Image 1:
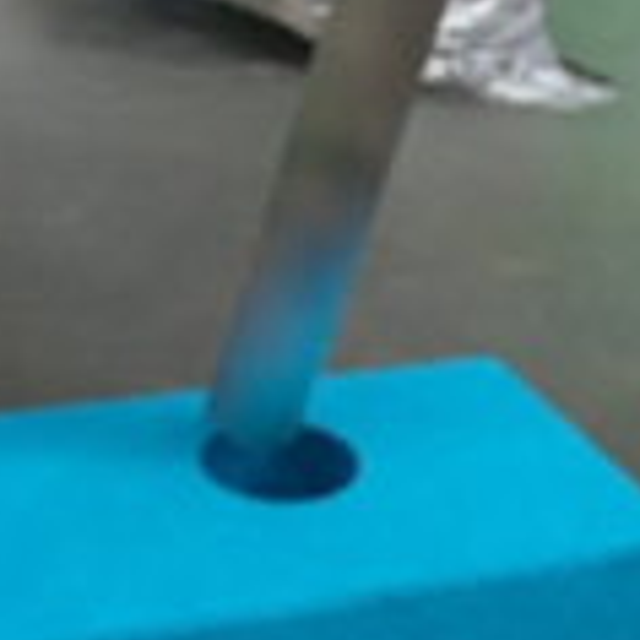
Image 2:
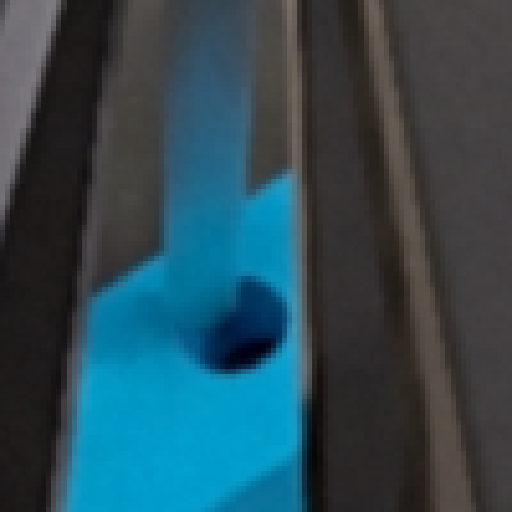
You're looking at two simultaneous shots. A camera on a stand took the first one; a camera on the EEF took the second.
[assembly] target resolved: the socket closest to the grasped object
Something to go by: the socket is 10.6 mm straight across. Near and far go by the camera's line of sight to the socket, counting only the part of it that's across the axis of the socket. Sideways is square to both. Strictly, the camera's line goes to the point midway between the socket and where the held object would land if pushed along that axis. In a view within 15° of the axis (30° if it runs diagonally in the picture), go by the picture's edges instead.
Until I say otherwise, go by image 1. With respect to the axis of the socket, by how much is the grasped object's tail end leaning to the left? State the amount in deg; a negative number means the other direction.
-13

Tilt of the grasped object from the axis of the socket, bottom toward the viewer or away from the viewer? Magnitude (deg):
Away, 4°

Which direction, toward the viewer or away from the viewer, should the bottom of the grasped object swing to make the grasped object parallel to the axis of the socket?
Toward

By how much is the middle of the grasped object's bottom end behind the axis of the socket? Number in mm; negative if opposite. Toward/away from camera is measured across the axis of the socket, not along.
3.0

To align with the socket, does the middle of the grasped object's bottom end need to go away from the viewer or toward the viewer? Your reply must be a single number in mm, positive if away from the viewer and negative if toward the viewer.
-3.0
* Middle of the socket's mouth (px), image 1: (279, 459)
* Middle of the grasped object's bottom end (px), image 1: (248, 424)
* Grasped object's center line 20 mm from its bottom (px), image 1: (336, 161)
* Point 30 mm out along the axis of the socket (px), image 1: (304, 5)
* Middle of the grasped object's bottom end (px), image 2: (200, 300)
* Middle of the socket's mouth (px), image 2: (231, 324)
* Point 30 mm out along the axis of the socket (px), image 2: (149, 189)
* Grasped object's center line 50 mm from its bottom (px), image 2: (208, 50)
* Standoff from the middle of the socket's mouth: 0.8 mm
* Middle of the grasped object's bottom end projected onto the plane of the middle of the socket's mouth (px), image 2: (202, 303)
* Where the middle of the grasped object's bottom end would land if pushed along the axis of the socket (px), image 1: (248, 435)

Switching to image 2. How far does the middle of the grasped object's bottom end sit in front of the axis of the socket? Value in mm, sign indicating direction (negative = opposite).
-3.5

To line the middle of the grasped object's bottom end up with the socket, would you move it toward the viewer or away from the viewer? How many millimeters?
Toward, 3.5 mm

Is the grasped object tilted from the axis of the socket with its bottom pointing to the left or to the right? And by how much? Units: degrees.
Left, 12°

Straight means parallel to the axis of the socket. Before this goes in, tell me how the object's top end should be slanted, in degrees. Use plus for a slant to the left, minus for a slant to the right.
+12°
